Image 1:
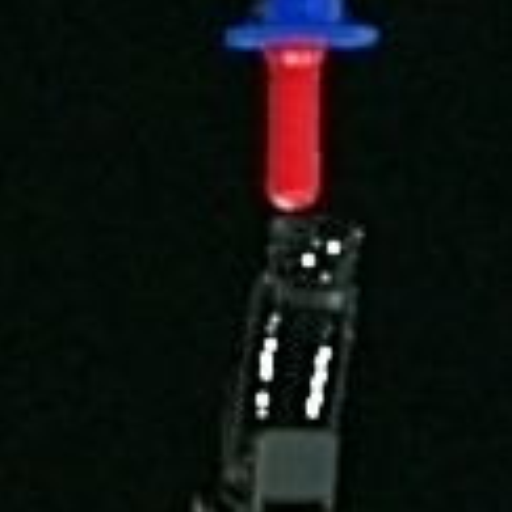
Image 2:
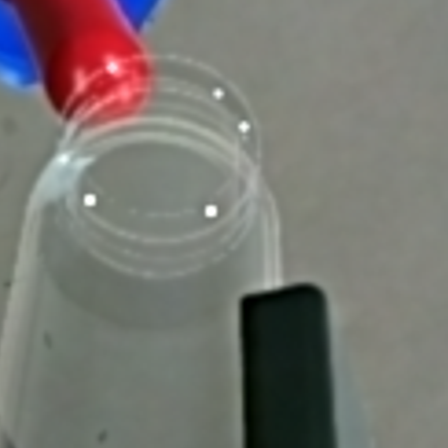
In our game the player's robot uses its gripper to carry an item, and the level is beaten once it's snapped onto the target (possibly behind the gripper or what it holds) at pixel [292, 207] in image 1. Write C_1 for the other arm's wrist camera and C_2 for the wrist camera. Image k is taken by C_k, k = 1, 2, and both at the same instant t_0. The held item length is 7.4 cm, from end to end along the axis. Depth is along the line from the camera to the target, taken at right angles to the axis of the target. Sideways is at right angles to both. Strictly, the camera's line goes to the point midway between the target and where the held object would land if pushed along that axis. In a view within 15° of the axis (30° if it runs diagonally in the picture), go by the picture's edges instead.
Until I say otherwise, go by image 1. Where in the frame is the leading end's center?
(315, 225)
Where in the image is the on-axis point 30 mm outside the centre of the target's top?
(290, 321)
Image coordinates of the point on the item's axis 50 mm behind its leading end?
(287, 402)
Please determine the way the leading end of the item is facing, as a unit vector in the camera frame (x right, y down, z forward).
[0.08, -0.95, -0.31]
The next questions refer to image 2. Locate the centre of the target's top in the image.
(106, 97)
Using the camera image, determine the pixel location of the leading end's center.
(159, 144)
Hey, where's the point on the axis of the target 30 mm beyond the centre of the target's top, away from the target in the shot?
(172, 234)
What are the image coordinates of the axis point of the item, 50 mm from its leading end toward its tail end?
(138, 424)
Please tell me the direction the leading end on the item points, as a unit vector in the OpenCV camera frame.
[-0.02, -0.64, 0.77]
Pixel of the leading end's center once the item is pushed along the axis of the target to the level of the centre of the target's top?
(149, 124)
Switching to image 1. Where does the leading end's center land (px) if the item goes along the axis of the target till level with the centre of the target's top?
(316, 207)
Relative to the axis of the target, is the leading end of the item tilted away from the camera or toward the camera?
Toward
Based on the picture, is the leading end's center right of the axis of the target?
Yes
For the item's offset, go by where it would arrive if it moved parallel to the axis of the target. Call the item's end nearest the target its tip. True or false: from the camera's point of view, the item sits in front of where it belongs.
True
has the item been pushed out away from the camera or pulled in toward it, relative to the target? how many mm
pulled in toward the camera, 2.2 mm
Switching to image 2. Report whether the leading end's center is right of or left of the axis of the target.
Right
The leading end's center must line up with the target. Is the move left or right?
Left
